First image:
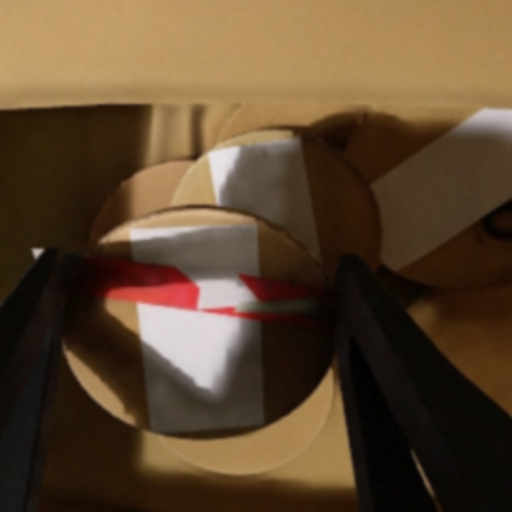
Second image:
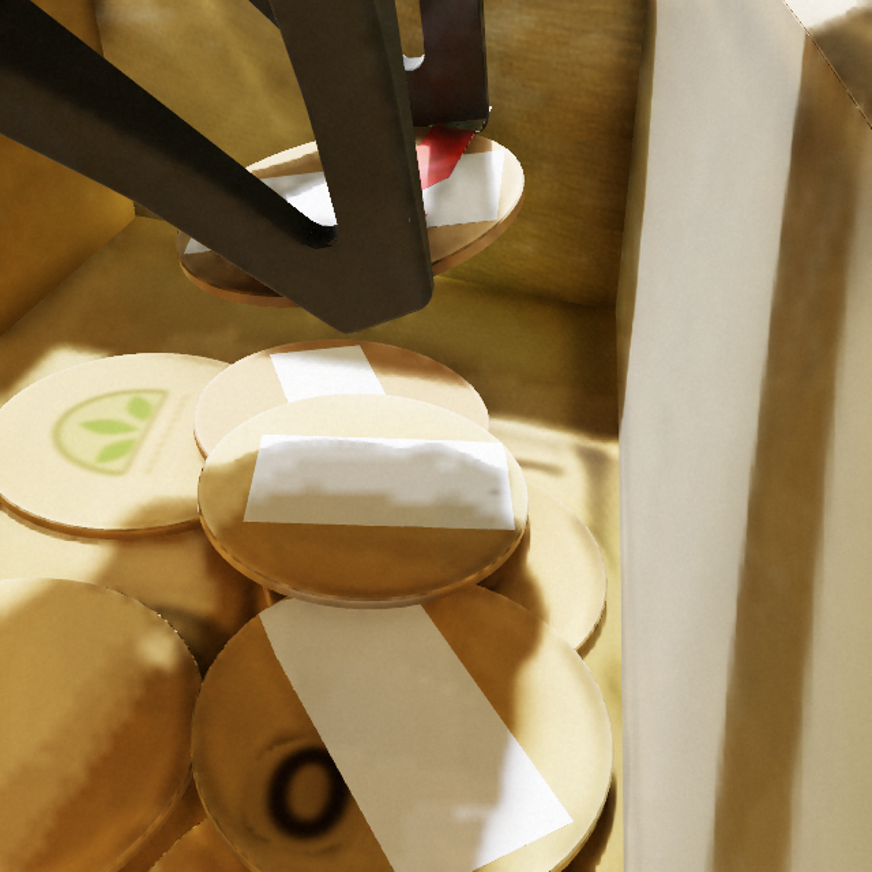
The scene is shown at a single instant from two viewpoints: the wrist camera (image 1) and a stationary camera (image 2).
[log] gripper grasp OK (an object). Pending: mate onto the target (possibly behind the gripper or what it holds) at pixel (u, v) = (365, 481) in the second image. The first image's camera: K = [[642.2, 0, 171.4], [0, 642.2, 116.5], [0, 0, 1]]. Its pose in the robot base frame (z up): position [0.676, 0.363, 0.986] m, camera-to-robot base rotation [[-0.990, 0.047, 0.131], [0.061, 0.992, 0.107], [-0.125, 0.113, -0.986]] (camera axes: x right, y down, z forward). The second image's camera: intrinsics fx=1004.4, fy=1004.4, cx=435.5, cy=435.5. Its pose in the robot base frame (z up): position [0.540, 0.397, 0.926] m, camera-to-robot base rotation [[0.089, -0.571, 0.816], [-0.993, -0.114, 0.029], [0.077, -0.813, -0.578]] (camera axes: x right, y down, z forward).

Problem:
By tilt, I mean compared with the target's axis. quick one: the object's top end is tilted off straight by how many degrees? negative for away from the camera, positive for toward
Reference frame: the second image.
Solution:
+3°

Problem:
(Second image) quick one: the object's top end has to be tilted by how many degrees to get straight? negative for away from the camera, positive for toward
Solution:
-3°

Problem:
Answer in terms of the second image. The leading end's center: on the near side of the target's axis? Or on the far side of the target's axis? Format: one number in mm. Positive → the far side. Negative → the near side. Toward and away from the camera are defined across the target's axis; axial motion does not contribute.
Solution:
17.0

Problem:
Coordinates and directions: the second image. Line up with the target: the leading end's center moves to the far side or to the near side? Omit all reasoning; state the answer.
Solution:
near side

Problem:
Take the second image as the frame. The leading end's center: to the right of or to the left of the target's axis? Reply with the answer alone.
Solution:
left
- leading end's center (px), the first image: x=199, y=327
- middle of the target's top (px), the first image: x=273, y=235
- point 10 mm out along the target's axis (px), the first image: x=274, y=247
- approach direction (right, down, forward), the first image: [0.13, -0.11, 0.99]
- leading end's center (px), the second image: x=350, y=211
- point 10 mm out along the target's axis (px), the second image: x=368, y=433
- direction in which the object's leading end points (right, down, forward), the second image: [0.17, 0.77, 0.62]
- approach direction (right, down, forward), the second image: [-0.08, 0.81, 0.58]
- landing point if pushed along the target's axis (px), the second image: x=344, y=423
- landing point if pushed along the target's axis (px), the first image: x=212, y=260
